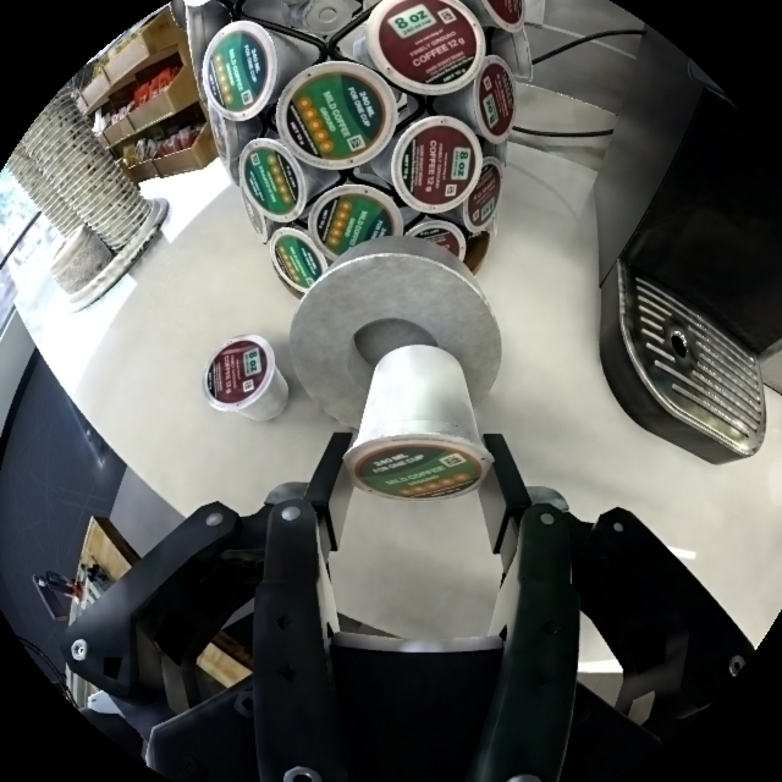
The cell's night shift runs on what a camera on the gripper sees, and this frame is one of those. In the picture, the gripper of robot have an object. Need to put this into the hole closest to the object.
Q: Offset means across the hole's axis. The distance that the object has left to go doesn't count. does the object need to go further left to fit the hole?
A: yes
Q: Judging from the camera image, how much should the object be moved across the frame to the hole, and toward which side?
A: 11 mm toward the left
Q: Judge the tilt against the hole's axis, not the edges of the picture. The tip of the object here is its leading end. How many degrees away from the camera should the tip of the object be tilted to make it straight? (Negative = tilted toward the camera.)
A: 11°
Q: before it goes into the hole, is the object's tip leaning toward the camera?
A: yes
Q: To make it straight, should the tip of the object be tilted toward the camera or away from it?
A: The tip should be tilted 11° away from the camera.
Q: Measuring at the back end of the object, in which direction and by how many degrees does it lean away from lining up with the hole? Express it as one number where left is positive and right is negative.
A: -2°
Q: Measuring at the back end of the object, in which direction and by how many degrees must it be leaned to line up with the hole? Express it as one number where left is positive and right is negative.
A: +2°
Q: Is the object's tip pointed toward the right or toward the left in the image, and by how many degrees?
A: Toward the left, 2°
